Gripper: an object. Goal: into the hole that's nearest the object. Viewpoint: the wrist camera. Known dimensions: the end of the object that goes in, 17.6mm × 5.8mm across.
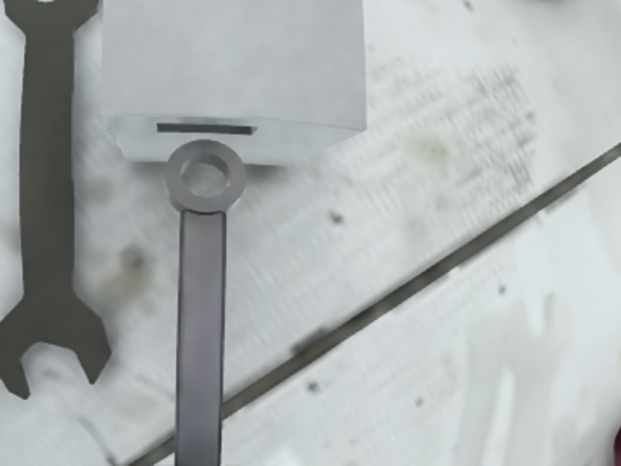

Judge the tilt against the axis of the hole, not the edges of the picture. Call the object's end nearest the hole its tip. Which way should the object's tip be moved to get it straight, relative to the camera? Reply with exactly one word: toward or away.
toward
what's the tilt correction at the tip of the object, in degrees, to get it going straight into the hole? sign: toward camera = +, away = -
+16°
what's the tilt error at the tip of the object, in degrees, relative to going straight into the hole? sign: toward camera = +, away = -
-16°
